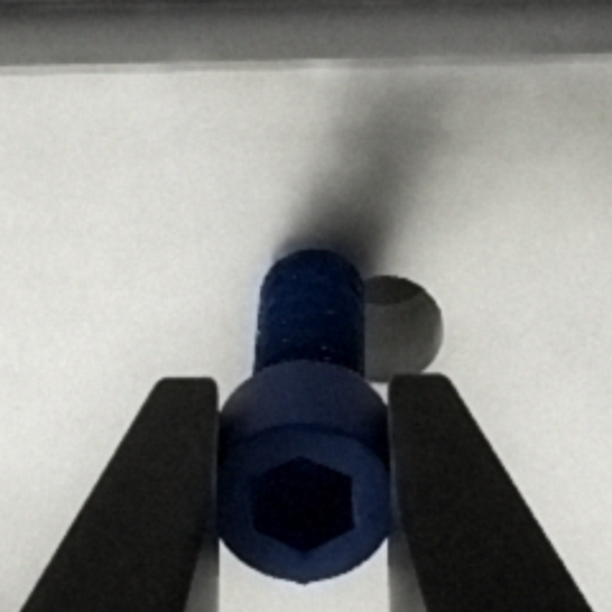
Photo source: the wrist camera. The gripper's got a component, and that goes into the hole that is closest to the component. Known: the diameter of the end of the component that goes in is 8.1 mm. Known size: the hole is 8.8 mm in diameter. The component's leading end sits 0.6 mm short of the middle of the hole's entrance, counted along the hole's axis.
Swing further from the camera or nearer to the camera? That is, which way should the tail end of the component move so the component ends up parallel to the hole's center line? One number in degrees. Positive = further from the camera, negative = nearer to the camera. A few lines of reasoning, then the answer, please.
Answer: Leading end at (312,291)
20 mm back along its center line: (305,435)
If it were straight, that would be at (308,415)
The difference has a component of 20.3 px further from the camera
At about 13.01 px/mm, that's 20.3 / 13.01 = 1.6 mm
Its tail end leans asin(1.6 / 20) = 5° that way, so its leading end points nearer to the camera
Answer: -5
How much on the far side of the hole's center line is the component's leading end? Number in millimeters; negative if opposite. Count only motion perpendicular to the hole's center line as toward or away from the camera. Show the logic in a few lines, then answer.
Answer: Leading end at (312,291), hole at (385,330)
Gap along the axis ≈ 0.6 mm
Pushed straight in, it lands at (312,288)
Its miss has a component of 41.5 px nearer to the camera
Scale that way ≈ 11.76 px/mm
Offset = 41.5 / 11.76 = 3.5 mm
Answer: -3.5
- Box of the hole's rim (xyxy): [328, 277, 443, 382]
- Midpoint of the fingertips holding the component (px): (284,427)
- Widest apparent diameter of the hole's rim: 115 px
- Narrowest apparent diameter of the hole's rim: 104 px
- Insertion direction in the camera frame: [0.00, -0.25, 0.97]
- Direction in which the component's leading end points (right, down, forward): [0.01, -0.33, 0.94]
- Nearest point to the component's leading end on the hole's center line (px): (386,333)
